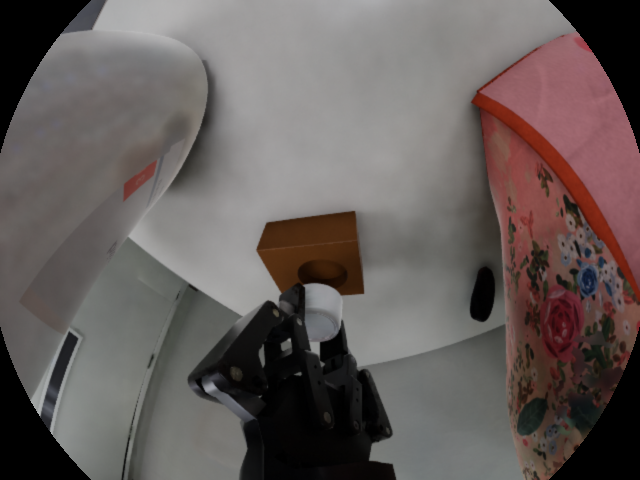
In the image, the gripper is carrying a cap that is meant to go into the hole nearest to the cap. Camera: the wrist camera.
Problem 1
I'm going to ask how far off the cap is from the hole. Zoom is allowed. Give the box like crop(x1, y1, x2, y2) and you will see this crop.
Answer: crop(260, 220, 390, 350)
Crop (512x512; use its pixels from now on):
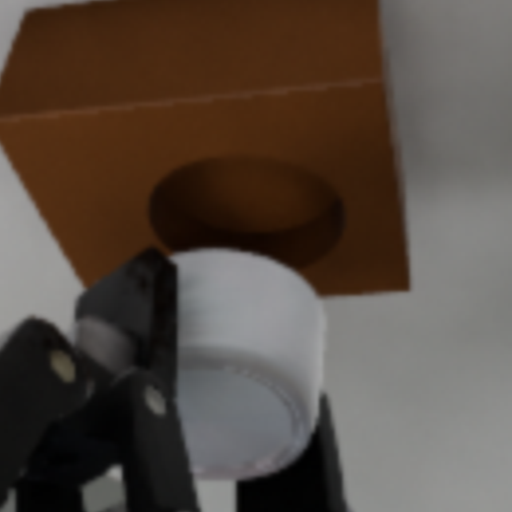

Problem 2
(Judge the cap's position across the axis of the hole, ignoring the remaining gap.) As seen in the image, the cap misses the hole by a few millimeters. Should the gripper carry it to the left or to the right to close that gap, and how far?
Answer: To the right, 3.7 mm

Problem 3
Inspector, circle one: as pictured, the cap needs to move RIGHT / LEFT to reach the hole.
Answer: Right

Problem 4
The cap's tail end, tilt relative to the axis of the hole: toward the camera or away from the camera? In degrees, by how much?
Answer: 11.1° toward

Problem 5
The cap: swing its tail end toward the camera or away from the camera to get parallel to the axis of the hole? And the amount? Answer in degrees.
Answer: 11.1° away

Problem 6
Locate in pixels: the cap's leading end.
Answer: (220, 324)

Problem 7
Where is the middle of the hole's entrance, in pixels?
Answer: (247, 221)

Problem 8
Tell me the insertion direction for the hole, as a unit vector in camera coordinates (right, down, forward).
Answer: [0.07, -0.69, 0.72]

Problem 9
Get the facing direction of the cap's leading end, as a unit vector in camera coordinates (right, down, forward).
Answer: [0.07, -0.53, 0.84]

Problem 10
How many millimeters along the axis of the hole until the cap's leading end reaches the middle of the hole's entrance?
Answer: 27.9 mm

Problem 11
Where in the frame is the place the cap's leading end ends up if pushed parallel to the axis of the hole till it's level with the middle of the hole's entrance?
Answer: (231, 219)
